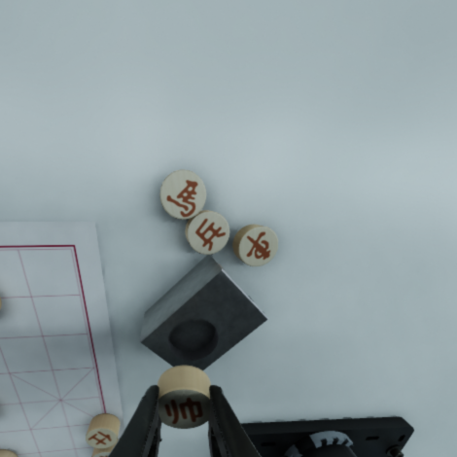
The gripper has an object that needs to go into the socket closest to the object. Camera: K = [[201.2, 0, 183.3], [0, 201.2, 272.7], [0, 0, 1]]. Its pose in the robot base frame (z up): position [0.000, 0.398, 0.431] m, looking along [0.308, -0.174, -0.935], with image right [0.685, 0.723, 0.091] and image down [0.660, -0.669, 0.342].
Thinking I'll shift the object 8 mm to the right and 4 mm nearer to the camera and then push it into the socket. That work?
No. Swing the object's tail end 5° to the right, pivoting on its leading end. Then make that move, and slide it straight in.

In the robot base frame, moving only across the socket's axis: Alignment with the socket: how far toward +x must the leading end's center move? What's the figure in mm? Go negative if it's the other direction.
1

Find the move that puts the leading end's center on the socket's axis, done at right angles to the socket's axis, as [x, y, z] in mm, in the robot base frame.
[1.4, 9.1, 0.0]

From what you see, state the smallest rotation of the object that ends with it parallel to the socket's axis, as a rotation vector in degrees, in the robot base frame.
[-5, 2, 0]
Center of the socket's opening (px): (193, 340)
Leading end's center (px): (184, 383)
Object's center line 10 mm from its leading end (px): (184, 404)
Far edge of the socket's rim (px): (196, 360)
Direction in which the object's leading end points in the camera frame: [0.00, -0.38, 0.92]
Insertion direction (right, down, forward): [-0.09, -0.34, 0.94]
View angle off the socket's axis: 39°
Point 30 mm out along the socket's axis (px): (202, 385)

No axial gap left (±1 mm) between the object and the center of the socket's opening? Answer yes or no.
No
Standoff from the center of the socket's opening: 24 mm
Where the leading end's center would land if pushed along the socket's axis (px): (180, 348)
